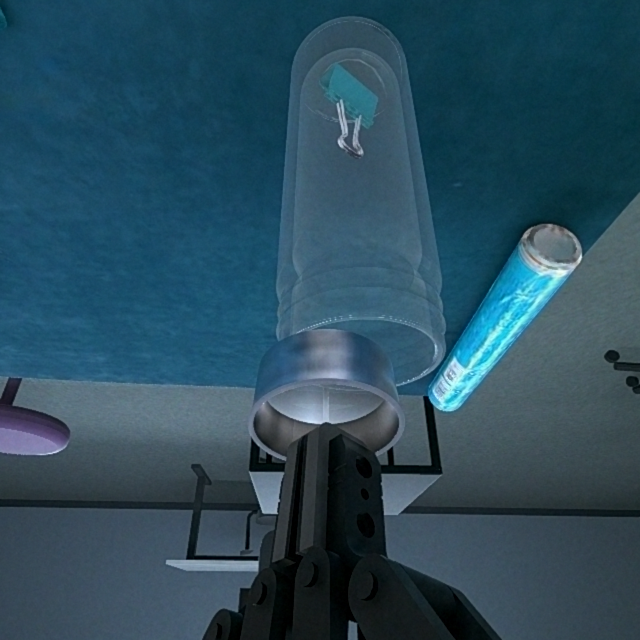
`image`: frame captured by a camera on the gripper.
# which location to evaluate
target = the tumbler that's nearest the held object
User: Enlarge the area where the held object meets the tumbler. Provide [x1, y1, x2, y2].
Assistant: [140, 140, 510, 510]
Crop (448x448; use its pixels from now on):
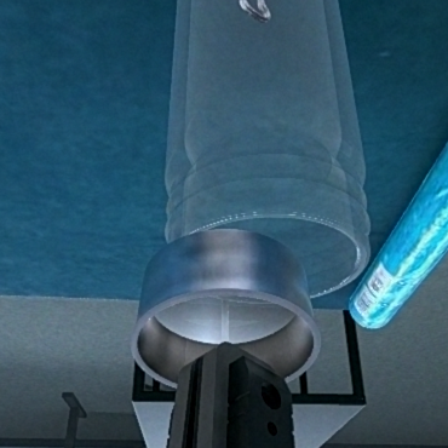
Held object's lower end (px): (224, 284)
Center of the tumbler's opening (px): (267, 265)
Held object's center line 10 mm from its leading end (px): (225, 313)
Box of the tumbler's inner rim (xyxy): [179, 218, 358, 300]
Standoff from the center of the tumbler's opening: 8 mm
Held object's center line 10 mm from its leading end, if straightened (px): (224, 317)
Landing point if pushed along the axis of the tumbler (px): (224, 260)
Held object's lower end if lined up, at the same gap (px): (268, 289)
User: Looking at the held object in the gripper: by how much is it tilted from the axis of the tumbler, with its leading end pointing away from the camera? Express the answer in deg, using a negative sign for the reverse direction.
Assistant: 13
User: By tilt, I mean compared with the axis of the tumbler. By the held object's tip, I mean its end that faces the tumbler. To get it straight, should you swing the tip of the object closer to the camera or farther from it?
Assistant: closer
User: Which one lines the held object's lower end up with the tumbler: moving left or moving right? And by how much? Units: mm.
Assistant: 13 mm right
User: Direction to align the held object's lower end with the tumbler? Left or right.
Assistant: Right
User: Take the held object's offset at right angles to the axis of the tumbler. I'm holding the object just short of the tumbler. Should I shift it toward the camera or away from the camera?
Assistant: I should shift it away from the camera.
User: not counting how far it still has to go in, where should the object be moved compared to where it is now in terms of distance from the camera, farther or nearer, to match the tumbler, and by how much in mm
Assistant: farther, 4 mm
